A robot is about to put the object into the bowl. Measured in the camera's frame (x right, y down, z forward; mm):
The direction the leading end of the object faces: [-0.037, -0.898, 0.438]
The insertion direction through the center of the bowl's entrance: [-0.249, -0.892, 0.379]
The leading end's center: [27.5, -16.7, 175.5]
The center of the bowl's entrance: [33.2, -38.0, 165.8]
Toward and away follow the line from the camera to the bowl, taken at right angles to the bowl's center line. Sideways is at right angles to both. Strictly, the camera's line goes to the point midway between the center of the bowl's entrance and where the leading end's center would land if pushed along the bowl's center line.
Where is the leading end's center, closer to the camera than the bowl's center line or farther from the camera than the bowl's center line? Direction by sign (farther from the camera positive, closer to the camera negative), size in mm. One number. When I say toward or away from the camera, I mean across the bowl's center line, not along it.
13.1
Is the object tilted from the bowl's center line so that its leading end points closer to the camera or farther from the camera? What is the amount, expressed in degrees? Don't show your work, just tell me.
7° farther
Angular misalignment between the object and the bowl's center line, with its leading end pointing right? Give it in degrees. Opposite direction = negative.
10
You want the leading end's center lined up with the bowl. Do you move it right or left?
right
